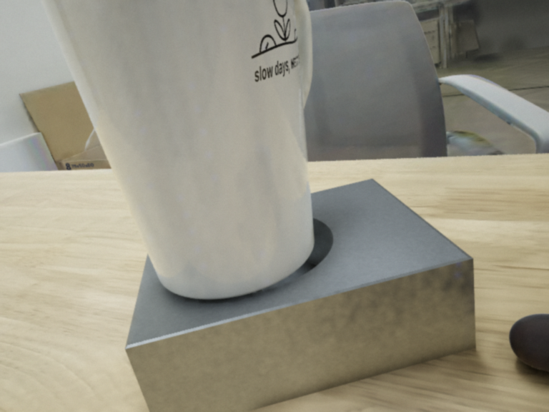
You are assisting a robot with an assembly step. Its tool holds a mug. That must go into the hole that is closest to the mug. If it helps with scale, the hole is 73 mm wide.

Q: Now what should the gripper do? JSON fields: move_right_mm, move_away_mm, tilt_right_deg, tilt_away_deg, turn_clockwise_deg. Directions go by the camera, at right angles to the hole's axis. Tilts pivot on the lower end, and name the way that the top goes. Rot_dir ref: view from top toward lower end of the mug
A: {"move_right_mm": 7.1, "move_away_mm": 4.9, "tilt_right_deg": 0, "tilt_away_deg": 2, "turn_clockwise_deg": 0}
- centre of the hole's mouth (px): (252, 248)
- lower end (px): (237, 254)
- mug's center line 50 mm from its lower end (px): (210, 145)
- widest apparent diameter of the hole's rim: 165 px
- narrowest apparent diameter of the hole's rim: 74 px
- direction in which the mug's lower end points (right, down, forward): [0.18, 0.90, 0.40]
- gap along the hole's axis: 1.4 mm
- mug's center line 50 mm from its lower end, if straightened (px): (209, 144)
